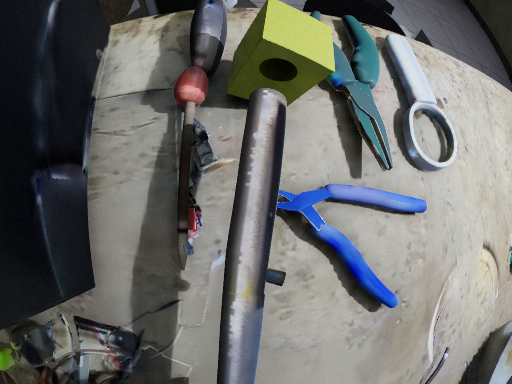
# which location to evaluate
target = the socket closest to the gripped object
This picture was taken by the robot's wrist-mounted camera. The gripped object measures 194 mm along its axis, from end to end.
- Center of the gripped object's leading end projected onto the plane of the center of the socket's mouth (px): [271, 69]
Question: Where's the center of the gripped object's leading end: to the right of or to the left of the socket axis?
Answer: Left
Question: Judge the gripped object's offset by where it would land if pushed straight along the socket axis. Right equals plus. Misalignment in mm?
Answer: -3.7 mm
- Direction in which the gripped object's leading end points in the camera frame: [0.11, -0.97, 0.21]
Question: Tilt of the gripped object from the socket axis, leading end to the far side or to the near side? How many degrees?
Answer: 3° to the far side
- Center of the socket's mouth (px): [278, 70]
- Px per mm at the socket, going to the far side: 1.2
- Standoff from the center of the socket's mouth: 18.9 mm
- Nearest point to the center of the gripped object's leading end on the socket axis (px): [275, 99]
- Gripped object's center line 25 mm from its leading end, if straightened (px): [262, 146]
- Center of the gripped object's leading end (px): [268, 98]
